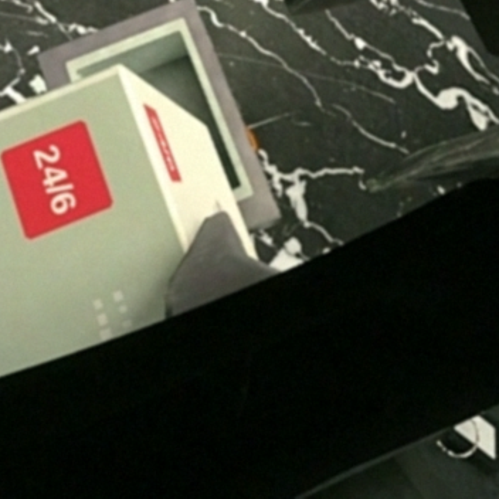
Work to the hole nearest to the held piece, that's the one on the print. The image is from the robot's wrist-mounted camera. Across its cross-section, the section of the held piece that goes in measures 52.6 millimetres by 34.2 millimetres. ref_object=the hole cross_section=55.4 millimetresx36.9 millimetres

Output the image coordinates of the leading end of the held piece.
(184, 227)

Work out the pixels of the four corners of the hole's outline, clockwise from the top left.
(75, 70), (180, 29), (241, 186), (129, 231)

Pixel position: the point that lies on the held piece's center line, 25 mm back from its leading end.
(171, 233)

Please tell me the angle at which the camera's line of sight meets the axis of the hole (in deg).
14

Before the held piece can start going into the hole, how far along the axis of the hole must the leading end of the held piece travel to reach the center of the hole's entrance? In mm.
Unclear when looking along the axis: probably 0 to 21 mm. A side view would help.

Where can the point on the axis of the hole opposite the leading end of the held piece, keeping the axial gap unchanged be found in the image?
(154, 123)

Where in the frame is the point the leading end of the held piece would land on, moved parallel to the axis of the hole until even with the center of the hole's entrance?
(186, 227)

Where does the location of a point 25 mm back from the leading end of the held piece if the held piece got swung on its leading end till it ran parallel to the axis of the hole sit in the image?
(172, 223)

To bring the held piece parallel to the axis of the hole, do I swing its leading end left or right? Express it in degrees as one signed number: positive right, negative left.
-1

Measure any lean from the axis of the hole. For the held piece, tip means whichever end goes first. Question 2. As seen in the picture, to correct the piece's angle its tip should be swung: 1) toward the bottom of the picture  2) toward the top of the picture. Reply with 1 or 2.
1

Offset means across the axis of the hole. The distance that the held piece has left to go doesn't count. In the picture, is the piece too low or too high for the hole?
It's too low in the picture.

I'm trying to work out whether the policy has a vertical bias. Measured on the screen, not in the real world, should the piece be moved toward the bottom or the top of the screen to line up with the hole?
Top
